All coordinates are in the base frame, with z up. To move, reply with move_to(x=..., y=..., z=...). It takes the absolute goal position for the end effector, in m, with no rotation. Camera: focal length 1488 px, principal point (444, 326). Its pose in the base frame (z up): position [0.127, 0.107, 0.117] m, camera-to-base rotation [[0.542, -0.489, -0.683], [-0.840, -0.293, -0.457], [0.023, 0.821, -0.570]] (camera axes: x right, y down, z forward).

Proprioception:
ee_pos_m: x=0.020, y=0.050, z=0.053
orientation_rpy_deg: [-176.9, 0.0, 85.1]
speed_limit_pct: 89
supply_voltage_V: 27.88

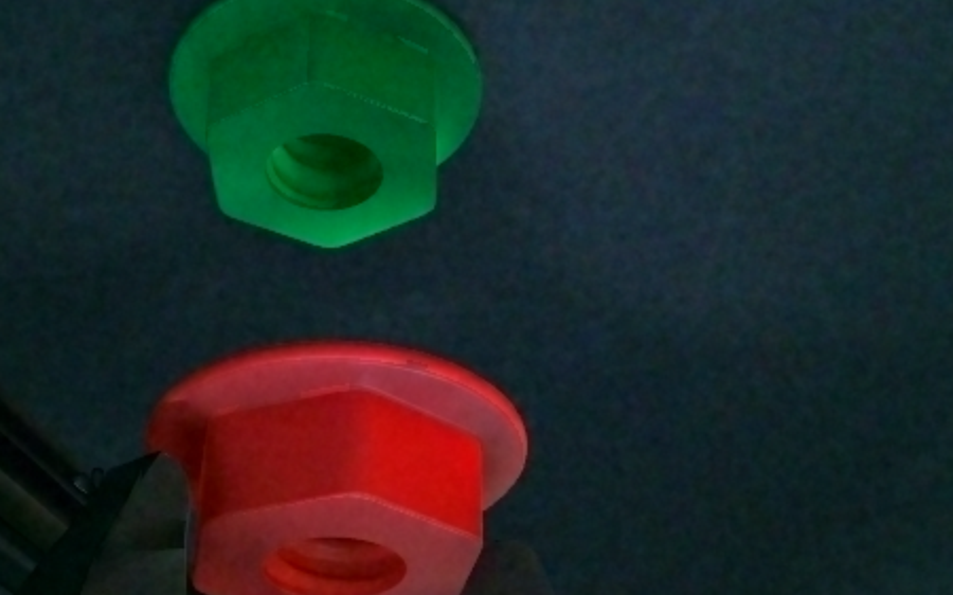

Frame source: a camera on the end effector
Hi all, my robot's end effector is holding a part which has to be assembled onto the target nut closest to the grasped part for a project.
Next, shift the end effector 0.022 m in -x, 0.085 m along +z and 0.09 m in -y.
move_to(x=-0.002, y=-0.040, z=0.138)
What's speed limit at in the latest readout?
89%
